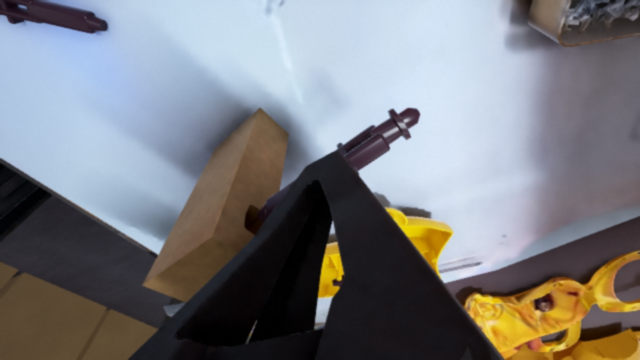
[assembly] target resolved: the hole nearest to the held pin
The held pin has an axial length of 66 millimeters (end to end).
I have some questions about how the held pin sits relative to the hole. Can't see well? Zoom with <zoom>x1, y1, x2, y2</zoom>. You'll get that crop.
<zoom>200, 190, 300, 290</zoom>
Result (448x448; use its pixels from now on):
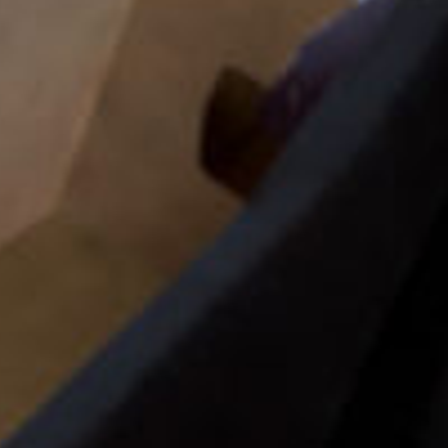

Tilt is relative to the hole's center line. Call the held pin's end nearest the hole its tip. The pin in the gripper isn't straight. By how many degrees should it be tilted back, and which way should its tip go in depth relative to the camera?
10°, tip away from the camera

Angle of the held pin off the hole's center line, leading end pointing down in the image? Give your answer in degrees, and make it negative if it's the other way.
+1

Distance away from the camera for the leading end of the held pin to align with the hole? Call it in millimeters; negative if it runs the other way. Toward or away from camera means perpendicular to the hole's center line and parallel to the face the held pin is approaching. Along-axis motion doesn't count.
+2

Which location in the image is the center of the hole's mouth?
[251, 138]

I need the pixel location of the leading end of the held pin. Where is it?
[278, 124]

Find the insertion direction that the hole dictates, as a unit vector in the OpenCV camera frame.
[-0.76, 0.50, 0.42]

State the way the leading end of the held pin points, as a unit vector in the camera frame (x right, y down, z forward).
[-0.80, 0.54, 0.25]

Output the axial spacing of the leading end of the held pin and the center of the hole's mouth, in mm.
5 mm

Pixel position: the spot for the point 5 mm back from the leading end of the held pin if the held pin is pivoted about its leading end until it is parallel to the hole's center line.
[318, 98]

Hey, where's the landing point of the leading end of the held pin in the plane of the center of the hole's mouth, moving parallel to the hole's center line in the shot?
[241, 149]
